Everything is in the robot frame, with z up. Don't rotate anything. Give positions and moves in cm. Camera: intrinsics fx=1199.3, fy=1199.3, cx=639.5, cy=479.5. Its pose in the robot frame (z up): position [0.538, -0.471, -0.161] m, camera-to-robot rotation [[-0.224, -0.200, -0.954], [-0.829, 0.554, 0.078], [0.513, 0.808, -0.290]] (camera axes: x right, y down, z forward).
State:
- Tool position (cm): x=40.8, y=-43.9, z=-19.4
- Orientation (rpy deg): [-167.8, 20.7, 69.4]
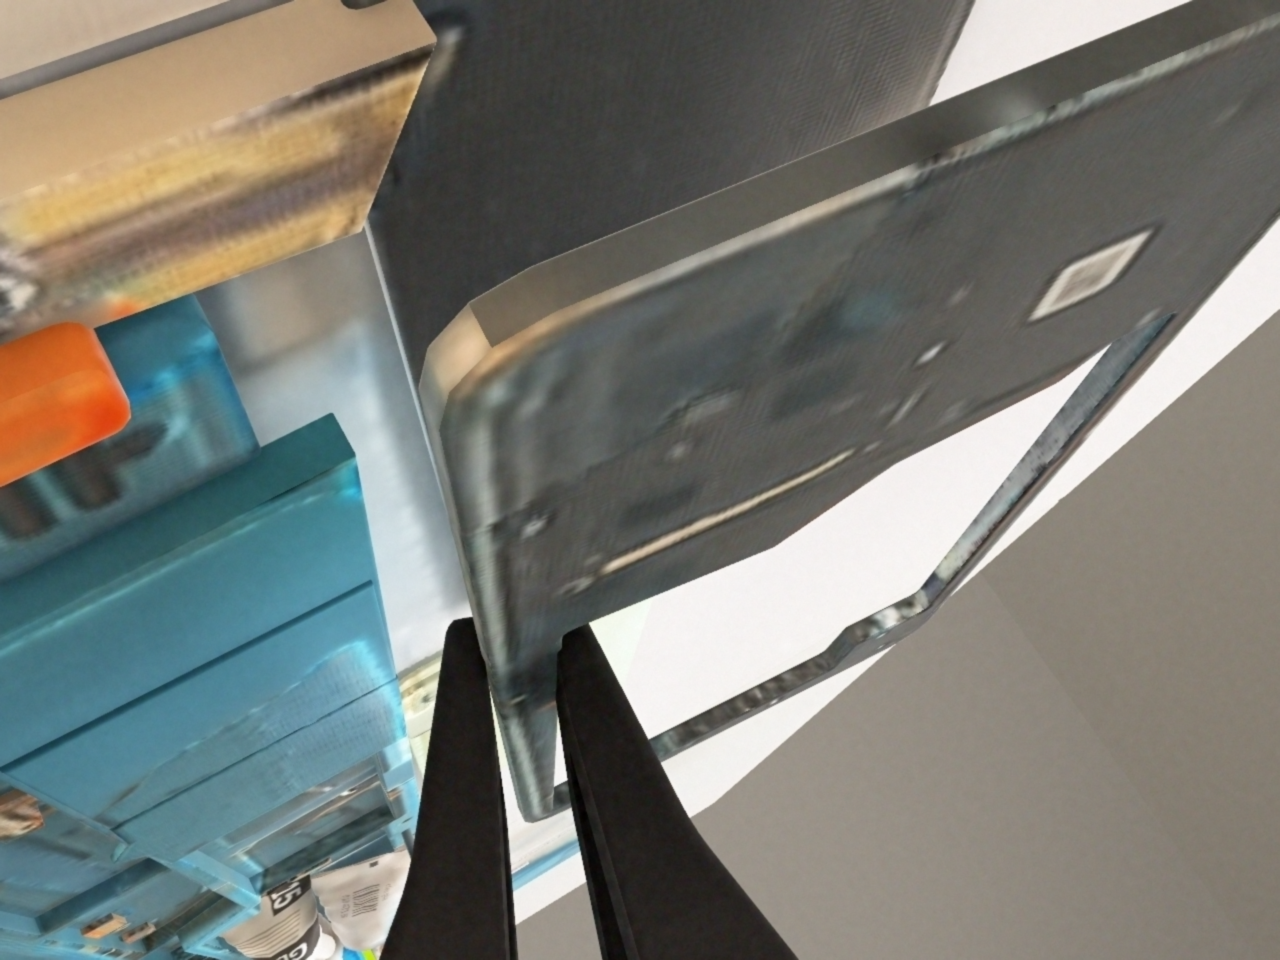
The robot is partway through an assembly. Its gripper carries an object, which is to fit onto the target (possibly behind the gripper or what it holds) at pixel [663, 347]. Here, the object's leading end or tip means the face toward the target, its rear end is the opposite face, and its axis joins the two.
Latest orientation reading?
[-167.8, 20.7, 69.4]
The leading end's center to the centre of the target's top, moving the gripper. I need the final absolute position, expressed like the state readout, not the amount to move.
x=40.5, y=-43.9, z=-22.8
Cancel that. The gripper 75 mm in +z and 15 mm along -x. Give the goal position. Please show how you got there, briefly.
Now at x=40.8, y=-43.9, z=-19.4
Move by x=-1.5, y=0.0, z=7.5
x: 40.8 - 1.5 = 39.3
y: -43.9 + 0.0 = -43.9
z: -19.4 + 7.5 = -11.9
So: x=39.3, y=-43.9, z=-11.9
